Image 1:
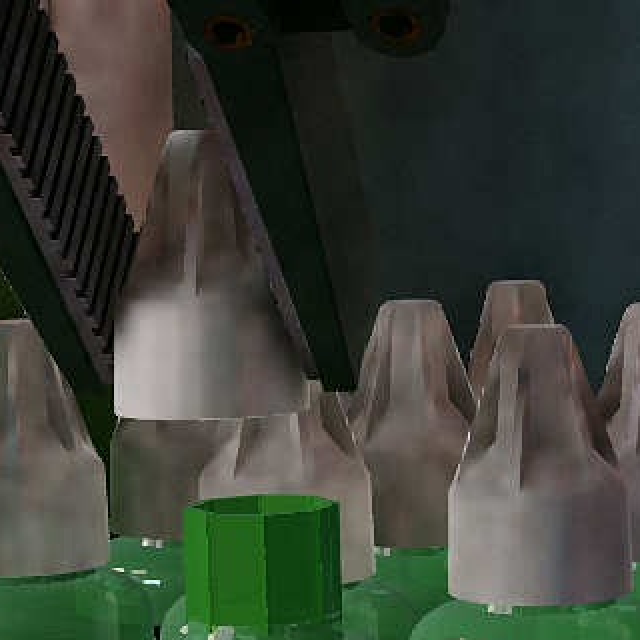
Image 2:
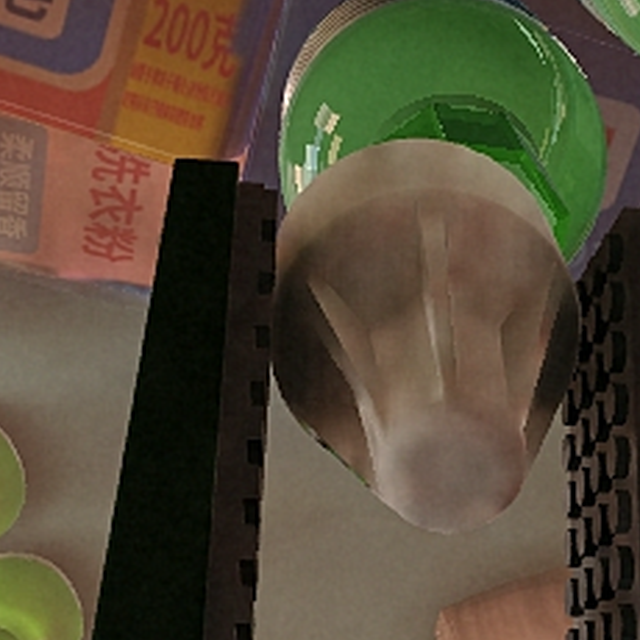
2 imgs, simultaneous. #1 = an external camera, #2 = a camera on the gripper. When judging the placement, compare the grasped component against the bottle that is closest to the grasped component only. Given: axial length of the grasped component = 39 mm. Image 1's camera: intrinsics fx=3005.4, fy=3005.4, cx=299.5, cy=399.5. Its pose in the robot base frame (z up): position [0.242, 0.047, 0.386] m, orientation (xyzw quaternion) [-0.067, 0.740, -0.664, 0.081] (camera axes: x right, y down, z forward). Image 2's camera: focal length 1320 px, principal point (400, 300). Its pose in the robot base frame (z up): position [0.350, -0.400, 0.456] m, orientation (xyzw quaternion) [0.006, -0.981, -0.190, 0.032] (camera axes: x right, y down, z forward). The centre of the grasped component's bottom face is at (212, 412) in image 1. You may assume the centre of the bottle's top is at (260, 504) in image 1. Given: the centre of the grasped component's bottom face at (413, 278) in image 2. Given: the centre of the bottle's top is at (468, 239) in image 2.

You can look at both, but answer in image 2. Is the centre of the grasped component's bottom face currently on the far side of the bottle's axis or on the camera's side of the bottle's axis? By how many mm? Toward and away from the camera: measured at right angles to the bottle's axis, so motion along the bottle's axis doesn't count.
2.3 mm to the camera's side
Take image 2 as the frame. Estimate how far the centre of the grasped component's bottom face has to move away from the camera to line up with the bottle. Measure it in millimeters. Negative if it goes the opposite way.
2.3
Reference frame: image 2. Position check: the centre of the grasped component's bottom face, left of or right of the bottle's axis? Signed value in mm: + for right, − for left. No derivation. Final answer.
-6.2
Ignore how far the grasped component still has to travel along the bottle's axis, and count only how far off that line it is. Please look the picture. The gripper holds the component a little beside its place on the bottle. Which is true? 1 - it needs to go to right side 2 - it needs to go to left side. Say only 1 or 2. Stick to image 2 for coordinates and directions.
1
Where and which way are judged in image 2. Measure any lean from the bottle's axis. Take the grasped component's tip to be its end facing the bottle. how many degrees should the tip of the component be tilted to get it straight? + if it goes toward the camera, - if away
+2°
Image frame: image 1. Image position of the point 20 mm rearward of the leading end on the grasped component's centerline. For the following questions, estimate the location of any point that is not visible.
(207, 268)
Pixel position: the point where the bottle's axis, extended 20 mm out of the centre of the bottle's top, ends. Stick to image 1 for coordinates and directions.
(256, 361)
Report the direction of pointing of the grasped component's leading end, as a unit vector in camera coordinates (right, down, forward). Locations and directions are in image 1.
[0.03, 1.00, 0.08]
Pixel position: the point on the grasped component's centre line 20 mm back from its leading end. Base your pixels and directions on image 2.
(430, 361)
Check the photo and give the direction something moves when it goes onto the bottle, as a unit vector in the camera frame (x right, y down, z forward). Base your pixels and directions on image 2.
[-0.06, -0.37, 0.93]
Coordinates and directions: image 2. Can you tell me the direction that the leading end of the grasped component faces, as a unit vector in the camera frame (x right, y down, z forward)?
[-0.06, -0.35, 0.94]
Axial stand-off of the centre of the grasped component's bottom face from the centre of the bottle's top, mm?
12.8 mm
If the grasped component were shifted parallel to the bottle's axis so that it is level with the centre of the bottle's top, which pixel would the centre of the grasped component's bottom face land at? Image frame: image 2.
(405, 234)
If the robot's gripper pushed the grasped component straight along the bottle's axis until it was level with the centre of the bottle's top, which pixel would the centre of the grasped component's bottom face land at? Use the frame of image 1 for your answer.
(215, 504)
